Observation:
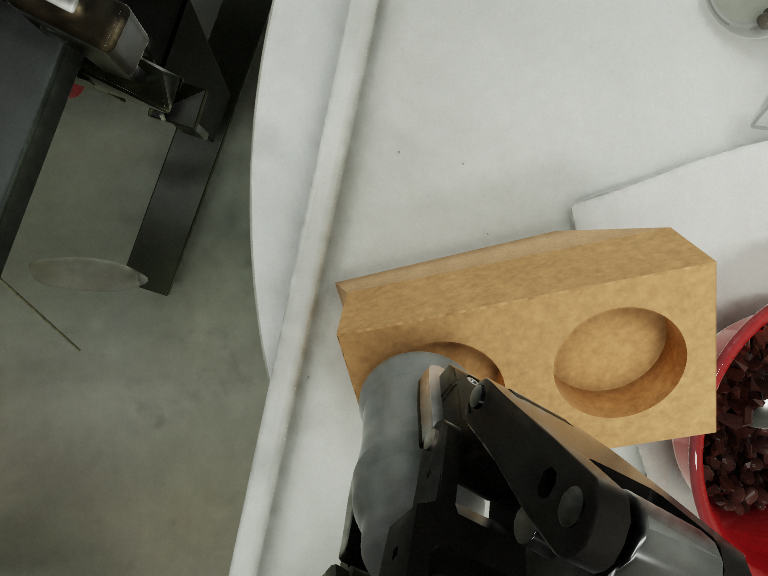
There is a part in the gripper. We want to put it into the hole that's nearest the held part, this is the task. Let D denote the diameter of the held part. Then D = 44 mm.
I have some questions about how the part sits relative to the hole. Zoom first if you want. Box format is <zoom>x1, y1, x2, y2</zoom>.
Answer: <zoom>250, 246, 580, 576</zoom>
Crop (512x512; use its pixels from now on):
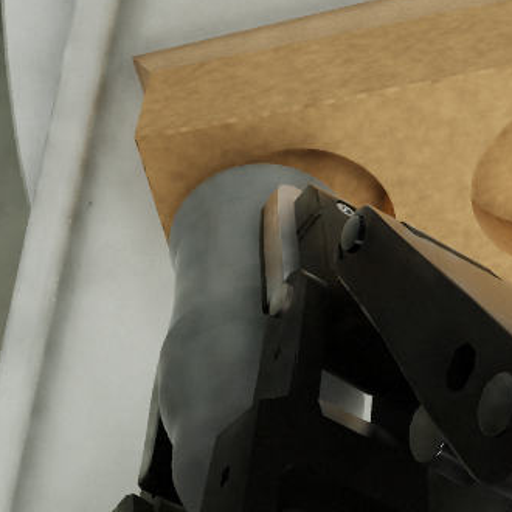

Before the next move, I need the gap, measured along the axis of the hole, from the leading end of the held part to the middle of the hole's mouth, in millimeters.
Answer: 8 mm

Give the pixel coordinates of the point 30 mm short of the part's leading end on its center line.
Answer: [262, 328]

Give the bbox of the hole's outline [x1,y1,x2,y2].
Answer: [203, 148, 396, 308]

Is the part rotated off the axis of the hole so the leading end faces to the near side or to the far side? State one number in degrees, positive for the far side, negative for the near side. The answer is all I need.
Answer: +4

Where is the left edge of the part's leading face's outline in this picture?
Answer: [170, 248]

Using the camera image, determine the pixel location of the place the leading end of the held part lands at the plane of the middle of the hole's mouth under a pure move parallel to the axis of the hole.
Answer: [262, 227]

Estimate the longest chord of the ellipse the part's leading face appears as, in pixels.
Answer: 189 px

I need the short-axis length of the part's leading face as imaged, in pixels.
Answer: 161 px

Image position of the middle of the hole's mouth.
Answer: [299, 232]

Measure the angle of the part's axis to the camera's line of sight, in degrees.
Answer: 33 degrees

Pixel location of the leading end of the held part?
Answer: [263, 245]

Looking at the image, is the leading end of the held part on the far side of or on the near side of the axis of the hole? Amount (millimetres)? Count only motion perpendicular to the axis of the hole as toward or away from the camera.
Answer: near side, 2 mm

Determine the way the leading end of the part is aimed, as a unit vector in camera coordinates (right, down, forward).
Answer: [0.07, -0.36, 0.93]

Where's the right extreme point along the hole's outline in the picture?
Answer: [396, 227]

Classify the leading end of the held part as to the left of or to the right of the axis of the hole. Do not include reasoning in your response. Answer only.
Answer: left

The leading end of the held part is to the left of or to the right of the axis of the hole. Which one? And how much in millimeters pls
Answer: left, 9 mm

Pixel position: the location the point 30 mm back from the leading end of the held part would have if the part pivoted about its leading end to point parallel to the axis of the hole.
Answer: [265, 335]
